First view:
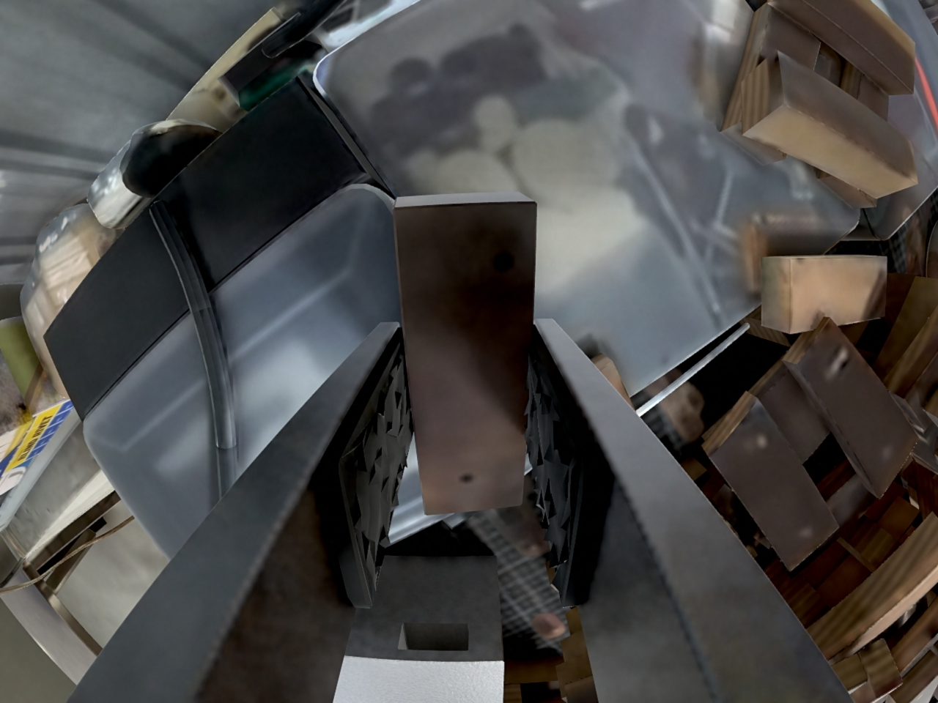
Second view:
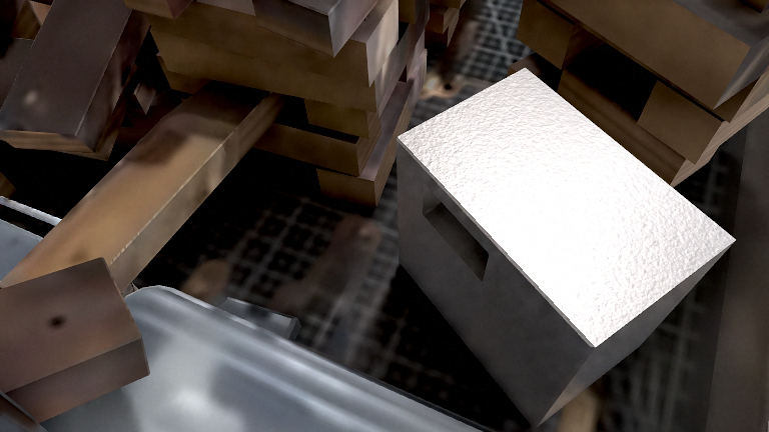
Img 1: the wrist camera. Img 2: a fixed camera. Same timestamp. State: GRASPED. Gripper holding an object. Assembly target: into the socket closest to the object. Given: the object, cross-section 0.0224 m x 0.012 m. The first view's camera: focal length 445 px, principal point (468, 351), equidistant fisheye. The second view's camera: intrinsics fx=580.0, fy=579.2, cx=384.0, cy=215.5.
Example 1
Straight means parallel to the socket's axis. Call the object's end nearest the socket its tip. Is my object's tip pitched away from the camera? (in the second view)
Yes.

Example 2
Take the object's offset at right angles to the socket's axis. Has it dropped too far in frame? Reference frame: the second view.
No

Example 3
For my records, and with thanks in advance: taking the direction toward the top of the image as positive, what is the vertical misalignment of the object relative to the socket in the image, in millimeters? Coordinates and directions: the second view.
+20.2 mm

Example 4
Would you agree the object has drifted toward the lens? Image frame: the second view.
Yes

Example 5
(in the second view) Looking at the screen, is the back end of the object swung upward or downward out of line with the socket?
upward

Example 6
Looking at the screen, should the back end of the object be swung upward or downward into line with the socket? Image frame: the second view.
downward

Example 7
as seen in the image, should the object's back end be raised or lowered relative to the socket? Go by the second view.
it should be lowered.
